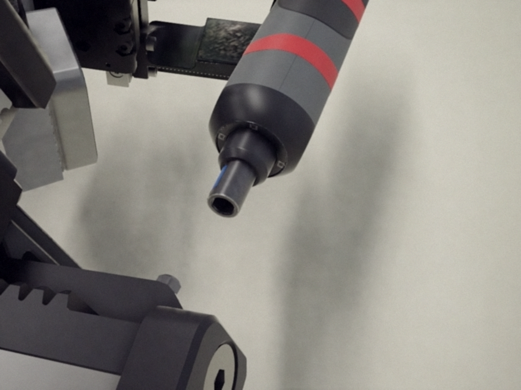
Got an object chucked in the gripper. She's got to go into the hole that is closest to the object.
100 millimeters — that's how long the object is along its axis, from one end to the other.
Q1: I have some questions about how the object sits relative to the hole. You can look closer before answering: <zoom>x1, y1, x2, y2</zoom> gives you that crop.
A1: <zoom>110, 130, 290, 310</zoom>
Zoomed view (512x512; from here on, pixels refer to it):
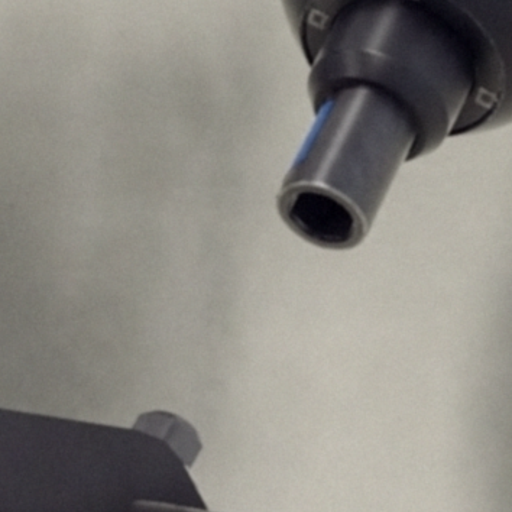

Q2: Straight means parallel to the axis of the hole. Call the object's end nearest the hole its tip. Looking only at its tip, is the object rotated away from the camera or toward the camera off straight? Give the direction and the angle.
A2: Away from the camera, 3°

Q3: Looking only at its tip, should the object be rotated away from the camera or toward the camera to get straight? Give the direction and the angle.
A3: Toward the camera, 3°

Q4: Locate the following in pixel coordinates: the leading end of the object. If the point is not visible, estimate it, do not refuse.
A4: (172, 429)

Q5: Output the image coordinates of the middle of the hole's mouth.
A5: (321, 217)

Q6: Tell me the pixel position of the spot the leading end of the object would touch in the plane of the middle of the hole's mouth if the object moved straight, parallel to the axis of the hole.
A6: (305, 175)

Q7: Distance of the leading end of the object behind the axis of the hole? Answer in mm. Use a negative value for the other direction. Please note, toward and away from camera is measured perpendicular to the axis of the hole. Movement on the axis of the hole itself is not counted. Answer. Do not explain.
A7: -5.1

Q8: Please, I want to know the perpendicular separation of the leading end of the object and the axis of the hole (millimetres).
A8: 6.1 mm
